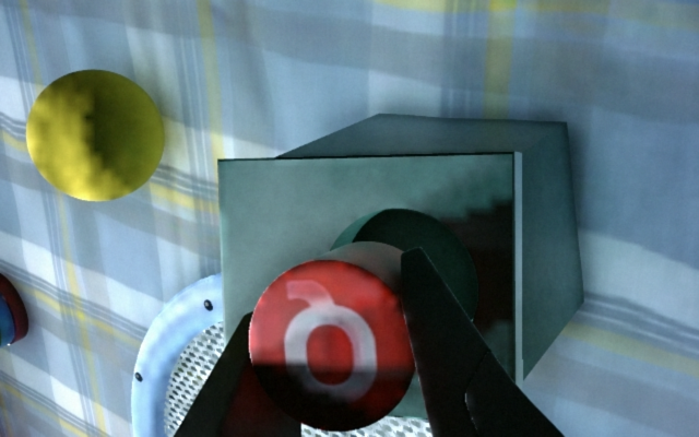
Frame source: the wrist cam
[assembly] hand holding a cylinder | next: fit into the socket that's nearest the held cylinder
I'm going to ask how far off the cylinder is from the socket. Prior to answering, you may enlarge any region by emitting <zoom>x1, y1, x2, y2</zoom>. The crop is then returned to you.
<zoom>250, 107, 580, 437</zoom>
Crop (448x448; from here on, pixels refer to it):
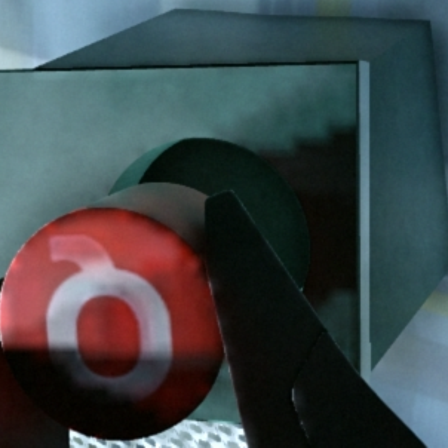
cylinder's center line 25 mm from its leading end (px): [115, 319]
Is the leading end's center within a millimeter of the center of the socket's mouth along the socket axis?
yes
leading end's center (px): [163, 278]
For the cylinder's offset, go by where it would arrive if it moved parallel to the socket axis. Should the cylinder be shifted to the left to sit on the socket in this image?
No
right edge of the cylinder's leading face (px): [260, 283]
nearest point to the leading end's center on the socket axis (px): [200, 246]
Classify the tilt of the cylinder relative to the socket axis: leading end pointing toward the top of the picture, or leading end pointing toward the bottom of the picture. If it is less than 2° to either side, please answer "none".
none
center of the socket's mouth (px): [200, 245]
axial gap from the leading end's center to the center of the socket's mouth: 0.7 mm
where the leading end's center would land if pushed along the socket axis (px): [164, 277]
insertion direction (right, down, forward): [0.28, -0.08, 0.96]
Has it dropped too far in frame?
Yes
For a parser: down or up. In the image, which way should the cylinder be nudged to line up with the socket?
up
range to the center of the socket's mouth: 14.8 cm
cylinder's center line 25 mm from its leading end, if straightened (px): [114, 318]
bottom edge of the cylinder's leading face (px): [163, 373]
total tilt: 0.5°
